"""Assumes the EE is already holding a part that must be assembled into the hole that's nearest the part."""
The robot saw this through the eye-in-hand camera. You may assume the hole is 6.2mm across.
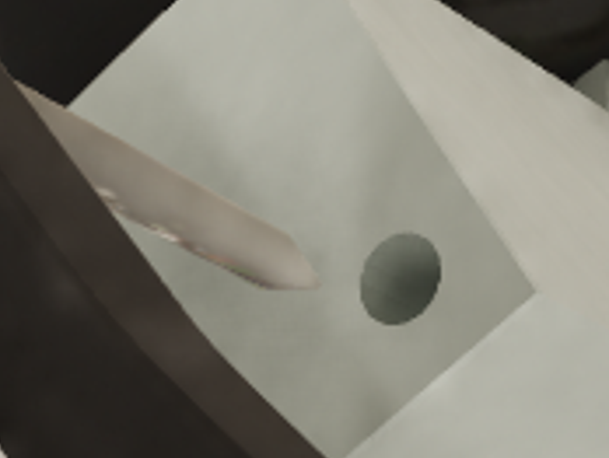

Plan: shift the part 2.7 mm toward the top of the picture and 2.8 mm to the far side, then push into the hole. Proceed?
No. That move goes the wrong way. Shift the part 2.7 mm toward the top of the picture and 2.8 mm to the near side. Then push it straight in.
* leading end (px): (315, 284)
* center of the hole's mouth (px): (399, 278)
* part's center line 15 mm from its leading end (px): (170, 205)
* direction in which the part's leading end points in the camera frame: [0.66, 0.39, 0.64]
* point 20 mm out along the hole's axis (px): (206, 181)
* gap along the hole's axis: 3.8 mm
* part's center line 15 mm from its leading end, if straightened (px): (168, 213)
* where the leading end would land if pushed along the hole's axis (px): (350, 300)
